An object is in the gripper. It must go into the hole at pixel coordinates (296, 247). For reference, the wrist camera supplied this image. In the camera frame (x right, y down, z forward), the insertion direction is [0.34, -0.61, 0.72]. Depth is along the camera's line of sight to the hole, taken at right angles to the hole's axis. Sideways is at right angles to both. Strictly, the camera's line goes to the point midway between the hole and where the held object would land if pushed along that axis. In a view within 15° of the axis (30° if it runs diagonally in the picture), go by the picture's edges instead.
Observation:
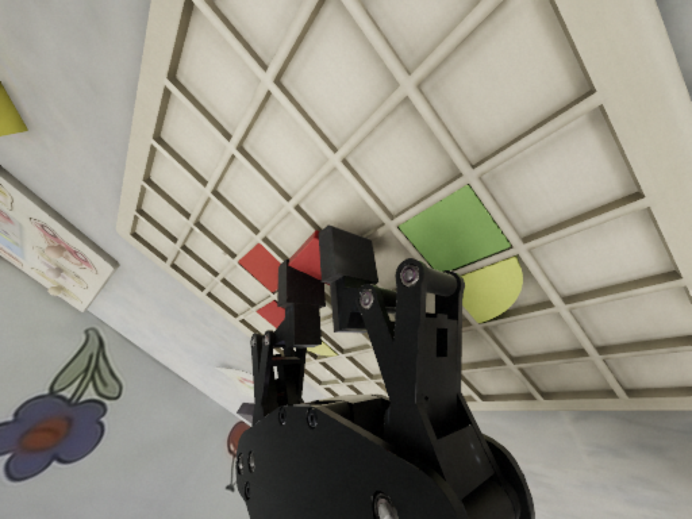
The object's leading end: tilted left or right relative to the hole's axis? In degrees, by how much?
Left, 20°

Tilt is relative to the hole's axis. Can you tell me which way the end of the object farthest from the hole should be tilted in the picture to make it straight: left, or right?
Left

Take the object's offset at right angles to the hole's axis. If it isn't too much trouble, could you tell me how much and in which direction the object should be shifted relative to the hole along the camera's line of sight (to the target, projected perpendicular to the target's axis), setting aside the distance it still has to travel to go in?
13.9 mm away from the camera

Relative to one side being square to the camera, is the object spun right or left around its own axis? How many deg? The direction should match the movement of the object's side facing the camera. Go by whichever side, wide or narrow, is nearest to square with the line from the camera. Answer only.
Right, 26°

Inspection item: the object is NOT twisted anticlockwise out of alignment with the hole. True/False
False

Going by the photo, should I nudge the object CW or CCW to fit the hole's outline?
Nudge it 7° CW.

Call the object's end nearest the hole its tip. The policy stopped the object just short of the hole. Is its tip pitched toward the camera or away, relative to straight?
Its tip is pitched toward the camera.

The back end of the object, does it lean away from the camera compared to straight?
Yes
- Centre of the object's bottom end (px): x=329, y=259
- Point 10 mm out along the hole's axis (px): x=284, y=261
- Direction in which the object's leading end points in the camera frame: [0.09, -0.82, 0.56]
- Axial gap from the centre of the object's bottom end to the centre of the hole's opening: 7.0 mm
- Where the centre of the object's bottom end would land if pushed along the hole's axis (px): x=335, y=249
